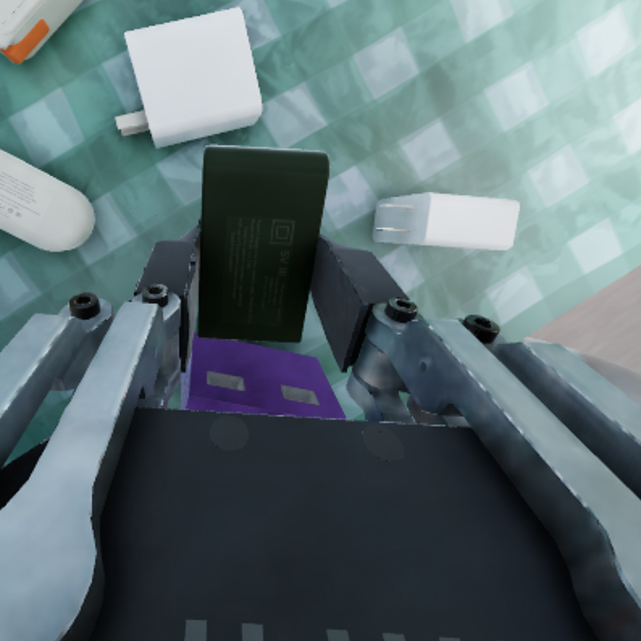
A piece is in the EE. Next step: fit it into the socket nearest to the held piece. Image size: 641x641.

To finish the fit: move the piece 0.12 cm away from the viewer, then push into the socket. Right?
Not yet. That move goes the wrong way. Tilt the piece's back end 12.3° to the right, pivoting on its leading end. Twist it 3.1° anticlockwise, as seen from its back end. Shift the piece 0.12 cm toward the viewer. Then slide it straight in.
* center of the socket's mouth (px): [225, 380]
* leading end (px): [241, 337]
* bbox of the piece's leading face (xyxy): [225, 333, 257, 342]
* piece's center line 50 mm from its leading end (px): [251, 228]
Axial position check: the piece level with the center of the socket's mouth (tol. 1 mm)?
no
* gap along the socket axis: 2.43 cm
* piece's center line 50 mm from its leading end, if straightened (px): [278, 233]
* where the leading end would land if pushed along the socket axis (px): [226, 379]
